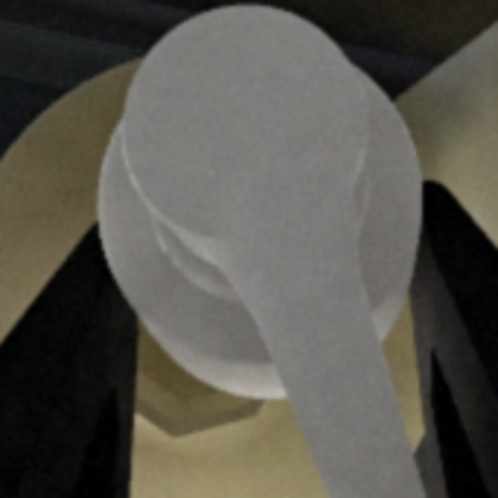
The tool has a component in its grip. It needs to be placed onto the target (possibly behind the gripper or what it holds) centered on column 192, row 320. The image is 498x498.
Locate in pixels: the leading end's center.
[270, 239]
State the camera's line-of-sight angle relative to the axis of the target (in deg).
5°
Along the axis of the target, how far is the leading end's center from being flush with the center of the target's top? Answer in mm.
Hard to tell when looking along the axis: probably 12 to 26 mm. A look from the side would help.
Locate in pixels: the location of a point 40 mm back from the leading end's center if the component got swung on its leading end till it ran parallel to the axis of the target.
[287, 247]
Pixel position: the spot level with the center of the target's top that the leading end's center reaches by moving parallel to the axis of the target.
[266, 237]
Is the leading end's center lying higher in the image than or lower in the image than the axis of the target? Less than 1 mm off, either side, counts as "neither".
higher
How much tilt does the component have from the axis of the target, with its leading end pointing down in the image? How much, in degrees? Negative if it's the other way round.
13
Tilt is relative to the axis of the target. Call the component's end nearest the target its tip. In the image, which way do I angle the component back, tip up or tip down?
Tip up
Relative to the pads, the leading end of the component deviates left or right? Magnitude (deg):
right, 1°
